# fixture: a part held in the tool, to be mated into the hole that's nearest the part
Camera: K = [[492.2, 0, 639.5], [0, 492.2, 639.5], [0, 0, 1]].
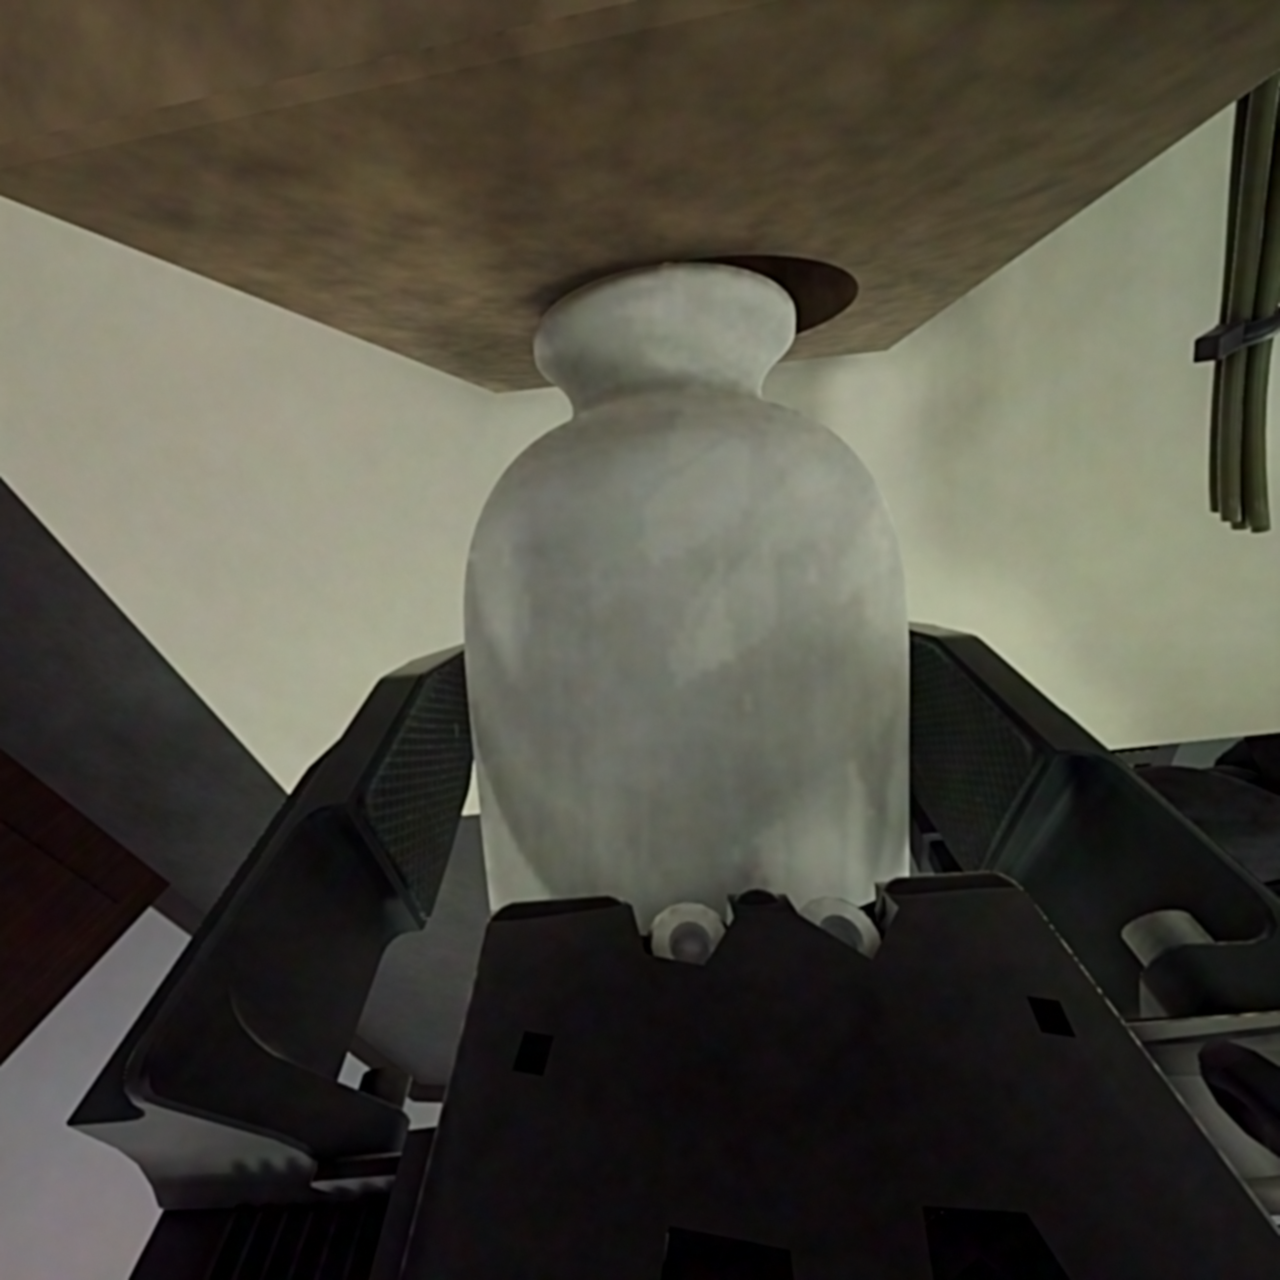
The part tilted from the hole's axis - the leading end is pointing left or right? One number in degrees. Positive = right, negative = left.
-1
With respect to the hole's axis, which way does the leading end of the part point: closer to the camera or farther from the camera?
Farther
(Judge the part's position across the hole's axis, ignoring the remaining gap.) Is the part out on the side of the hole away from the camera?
No
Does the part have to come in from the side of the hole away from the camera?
No
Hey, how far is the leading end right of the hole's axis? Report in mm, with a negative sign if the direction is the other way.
-6.0
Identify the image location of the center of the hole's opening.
(692, 322)
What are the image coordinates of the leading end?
(661, 344)
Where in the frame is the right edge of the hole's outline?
(850, 304)
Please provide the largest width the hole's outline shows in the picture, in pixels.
321
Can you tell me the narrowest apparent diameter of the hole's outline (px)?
97
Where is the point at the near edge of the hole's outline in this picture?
(696, 256)
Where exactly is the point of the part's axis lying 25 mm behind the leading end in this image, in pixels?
(670, 486)
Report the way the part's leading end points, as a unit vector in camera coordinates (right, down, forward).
[-0.07, -0.99, -0.11]
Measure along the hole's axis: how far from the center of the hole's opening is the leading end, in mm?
6.3 mm
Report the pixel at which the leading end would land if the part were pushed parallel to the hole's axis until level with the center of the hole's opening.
(659, 304)
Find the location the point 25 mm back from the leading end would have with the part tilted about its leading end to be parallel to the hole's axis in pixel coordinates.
(669, 488)
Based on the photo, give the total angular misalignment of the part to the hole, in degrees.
11
